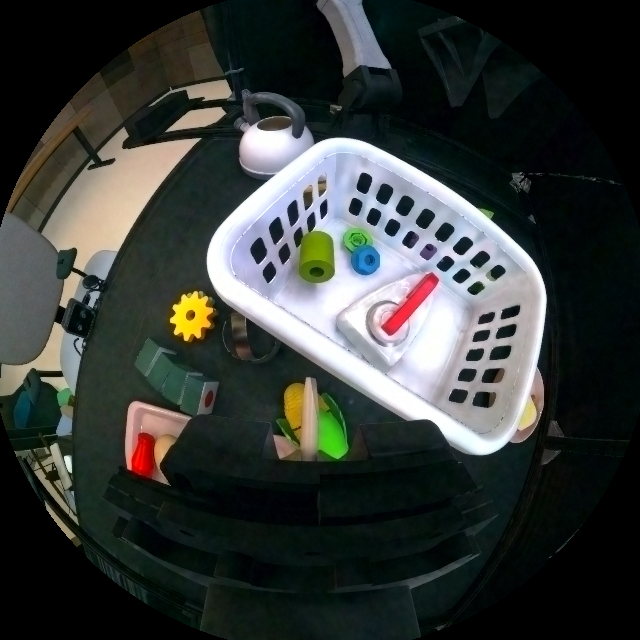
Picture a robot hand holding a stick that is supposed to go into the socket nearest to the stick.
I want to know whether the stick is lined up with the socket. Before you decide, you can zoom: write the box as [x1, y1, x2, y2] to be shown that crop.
[160, 200, 420, 460]
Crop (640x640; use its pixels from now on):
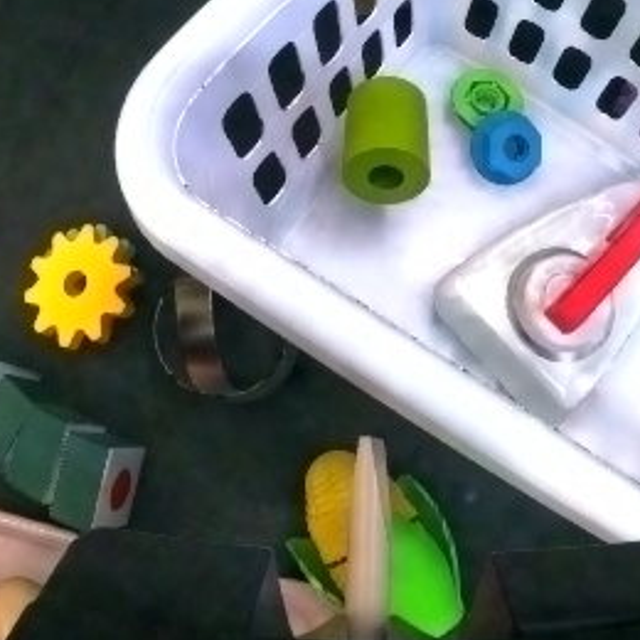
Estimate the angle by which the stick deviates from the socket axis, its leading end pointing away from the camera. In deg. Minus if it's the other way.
-11
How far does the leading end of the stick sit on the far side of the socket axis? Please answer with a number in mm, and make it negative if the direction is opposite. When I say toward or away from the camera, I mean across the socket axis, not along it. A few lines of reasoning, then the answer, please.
Leading end at [372, 437], socket at [385, 177]
Gap along the axis ≈ 96.0 mm
Pushed straight in, it lands at [377, 173]
Its miss has a component of 4.4 px nearer to the camera
Scale that way ≈ 1.8 px/mm
Offset = 4.4 / 1.8 = 2.4 mm
=> -2.4
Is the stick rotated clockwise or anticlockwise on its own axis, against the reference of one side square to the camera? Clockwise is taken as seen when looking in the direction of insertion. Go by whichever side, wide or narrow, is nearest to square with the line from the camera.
anticlockwise
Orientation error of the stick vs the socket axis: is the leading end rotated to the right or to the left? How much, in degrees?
1 deg right
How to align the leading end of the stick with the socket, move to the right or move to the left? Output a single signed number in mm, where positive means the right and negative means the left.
3.2
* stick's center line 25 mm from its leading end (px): [369, 526]
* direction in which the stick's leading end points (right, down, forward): [0.02, -0.95, 0.31]
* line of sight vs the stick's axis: 86 deg
